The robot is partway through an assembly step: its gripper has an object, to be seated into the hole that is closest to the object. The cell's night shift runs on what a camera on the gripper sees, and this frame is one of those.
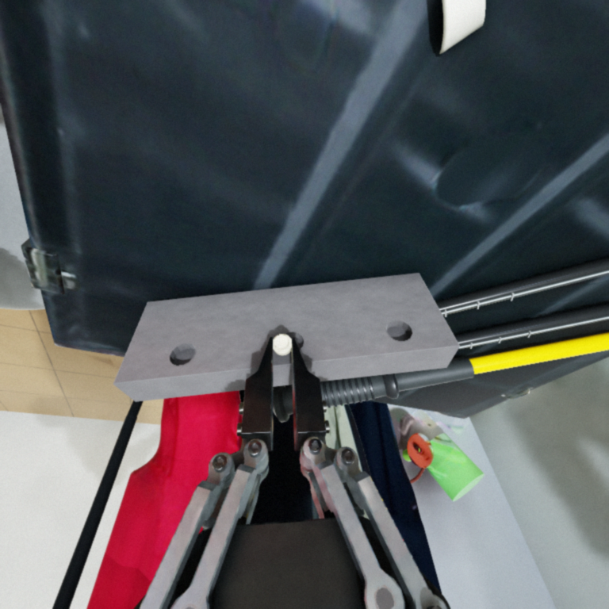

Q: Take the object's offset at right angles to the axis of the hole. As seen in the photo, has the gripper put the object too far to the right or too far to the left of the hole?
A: It has put it too far to the left.
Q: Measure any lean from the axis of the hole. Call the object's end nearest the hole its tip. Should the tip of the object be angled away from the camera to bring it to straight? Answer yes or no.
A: no
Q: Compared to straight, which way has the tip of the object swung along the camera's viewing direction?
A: Away from the camera
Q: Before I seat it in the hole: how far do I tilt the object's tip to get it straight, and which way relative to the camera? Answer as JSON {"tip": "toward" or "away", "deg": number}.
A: {"tip": "toward", "deg": 19}
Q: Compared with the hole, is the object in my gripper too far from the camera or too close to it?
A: It's too close to the camera.
